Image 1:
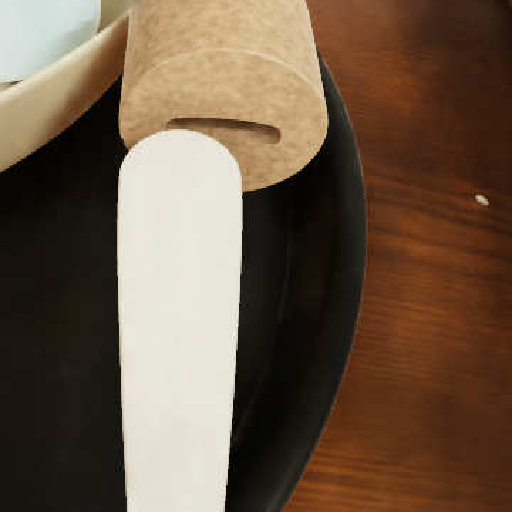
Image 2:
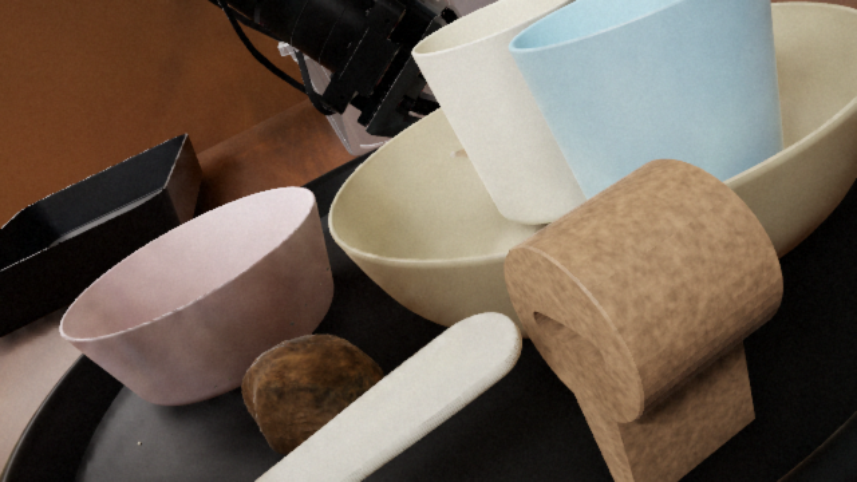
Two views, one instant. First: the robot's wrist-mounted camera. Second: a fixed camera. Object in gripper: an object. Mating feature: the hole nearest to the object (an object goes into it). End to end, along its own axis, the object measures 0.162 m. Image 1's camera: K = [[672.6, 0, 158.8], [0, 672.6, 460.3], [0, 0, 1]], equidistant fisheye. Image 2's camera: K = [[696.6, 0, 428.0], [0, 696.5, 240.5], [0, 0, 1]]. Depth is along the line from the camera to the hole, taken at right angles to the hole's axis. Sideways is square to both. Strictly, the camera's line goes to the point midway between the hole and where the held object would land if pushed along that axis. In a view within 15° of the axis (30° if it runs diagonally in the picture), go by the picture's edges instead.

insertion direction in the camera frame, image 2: [0.83, -0.50, 0.27]
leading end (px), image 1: (181, 132)
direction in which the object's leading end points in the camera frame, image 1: [0.03, -0.98, 0.19]
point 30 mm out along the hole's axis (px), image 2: (445, 418)
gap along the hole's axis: 6.5 mm
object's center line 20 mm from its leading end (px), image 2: (436, 379)
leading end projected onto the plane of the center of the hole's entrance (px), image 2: (535, 303)
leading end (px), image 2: (510, 319)
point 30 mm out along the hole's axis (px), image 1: (226, 247)

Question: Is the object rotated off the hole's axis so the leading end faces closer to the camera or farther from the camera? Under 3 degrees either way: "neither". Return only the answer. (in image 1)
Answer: closer

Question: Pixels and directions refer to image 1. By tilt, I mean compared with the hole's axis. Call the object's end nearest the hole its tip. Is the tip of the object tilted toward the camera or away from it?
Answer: toward
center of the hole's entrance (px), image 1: (223, 129)
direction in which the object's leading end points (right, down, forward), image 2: [0.78, -0.58, 0.24]
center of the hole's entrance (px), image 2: (566, 335)

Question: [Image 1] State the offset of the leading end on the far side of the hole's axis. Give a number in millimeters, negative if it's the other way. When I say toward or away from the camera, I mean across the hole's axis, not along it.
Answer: -5.6
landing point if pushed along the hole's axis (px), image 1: (181, 109)

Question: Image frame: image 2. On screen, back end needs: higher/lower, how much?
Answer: Higher, 5°

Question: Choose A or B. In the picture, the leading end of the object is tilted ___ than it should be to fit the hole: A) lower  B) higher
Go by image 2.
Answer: B

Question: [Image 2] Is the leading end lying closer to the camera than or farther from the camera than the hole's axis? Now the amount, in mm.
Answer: 4.2 mm farther
